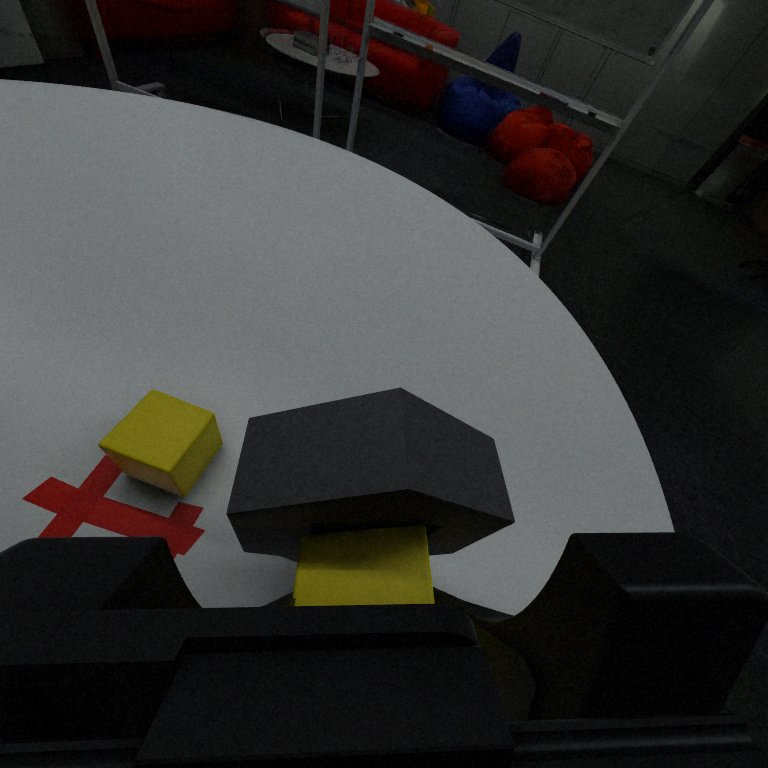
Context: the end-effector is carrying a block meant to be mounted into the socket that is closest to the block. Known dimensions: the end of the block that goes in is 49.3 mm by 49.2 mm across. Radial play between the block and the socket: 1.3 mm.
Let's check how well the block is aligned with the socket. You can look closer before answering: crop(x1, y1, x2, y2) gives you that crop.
crop(230, 400, 520, 690)
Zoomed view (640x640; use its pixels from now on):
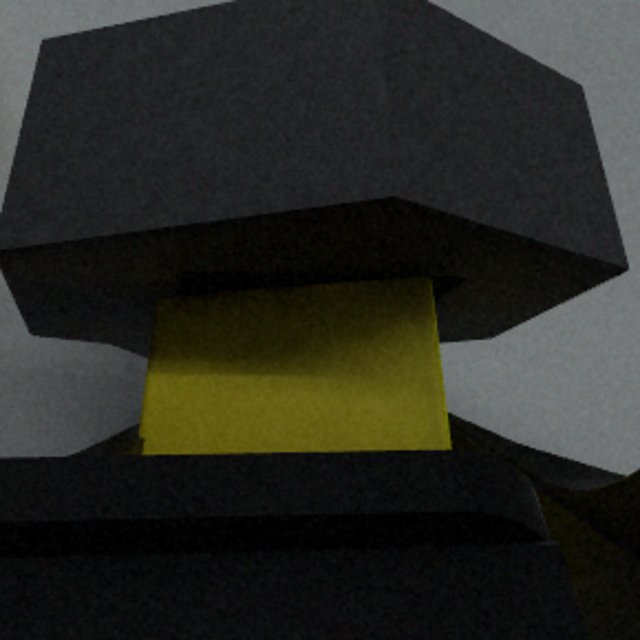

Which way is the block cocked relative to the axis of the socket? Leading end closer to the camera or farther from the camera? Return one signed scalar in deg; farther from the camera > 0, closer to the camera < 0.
+8

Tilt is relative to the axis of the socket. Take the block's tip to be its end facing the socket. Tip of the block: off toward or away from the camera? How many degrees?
Away, 8°

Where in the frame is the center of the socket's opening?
[303, 307]

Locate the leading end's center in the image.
[307, 330]

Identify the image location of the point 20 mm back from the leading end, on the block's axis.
[308, 446]

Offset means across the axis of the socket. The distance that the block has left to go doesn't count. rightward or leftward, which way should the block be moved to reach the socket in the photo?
leftward

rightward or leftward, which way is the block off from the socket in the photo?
rightward

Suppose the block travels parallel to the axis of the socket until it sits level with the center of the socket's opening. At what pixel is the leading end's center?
[307, 307]

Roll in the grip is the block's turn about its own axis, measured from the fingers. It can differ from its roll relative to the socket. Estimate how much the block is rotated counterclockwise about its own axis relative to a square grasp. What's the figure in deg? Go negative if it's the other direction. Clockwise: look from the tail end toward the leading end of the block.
+8

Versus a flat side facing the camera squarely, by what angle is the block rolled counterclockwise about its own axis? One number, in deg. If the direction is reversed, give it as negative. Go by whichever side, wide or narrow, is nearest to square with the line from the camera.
+6

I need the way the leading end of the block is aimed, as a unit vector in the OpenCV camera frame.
[-0.04, -0.71, 0.70]

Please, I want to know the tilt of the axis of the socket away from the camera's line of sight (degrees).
78 deg

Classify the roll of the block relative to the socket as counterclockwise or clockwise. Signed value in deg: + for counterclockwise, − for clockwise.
+18
